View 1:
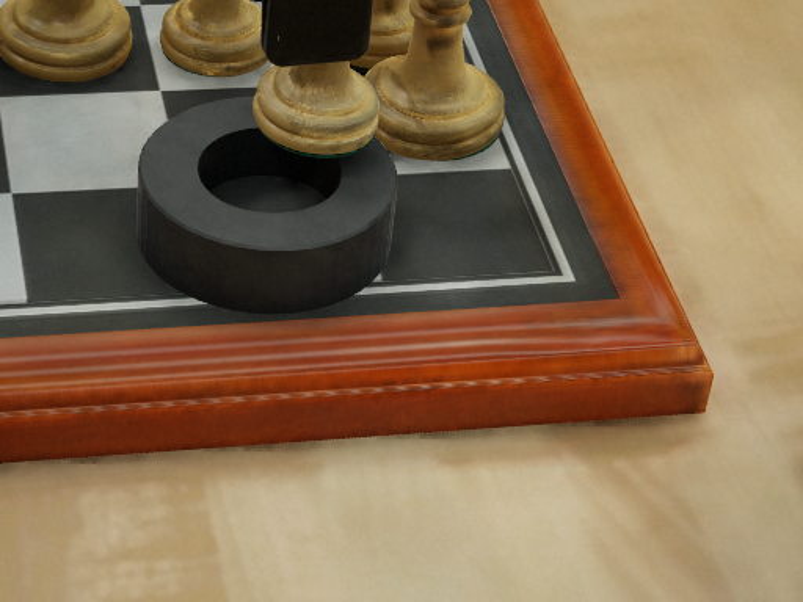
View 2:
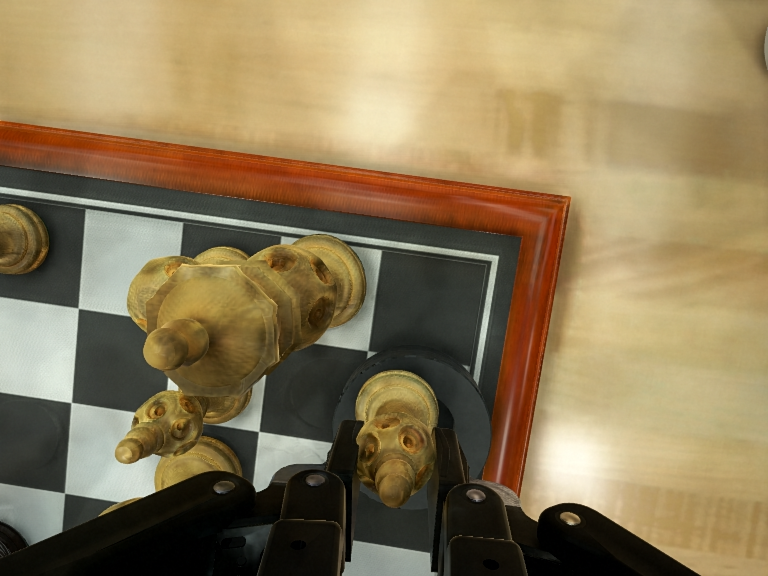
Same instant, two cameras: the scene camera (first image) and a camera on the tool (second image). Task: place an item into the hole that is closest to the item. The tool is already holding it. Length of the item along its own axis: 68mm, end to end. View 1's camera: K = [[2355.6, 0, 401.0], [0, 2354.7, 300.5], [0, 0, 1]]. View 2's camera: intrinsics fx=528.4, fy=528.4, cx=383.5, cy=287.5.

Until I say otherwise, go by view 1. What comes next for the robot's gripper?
Tilt the item's back end 3° to the left, pivoting on its leading end. Shift the item 9.4 mm to the left and 9.0 mm toward the viewer. Then slide it straight in.
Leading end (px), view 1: (314,120)
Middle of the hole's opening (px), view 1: (268,168)
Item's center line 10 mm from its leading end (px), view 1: (320,84)
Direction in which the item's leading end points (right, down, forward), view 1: [-0.15, 0.77, 0.62]
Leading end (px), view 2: (396,409)
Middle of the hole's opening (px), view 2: (411,434)
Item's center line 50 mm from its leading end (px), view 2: (394,465)
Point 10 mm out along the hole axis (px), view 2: (411,445)
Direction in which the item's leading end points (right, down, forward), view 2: [0.03, -0.05, 1.00]
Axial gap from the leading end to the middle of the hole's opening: 8.0 mm
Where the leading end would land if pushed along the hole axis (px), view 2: (397,402)
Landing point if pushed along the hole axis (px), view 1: (312,149)
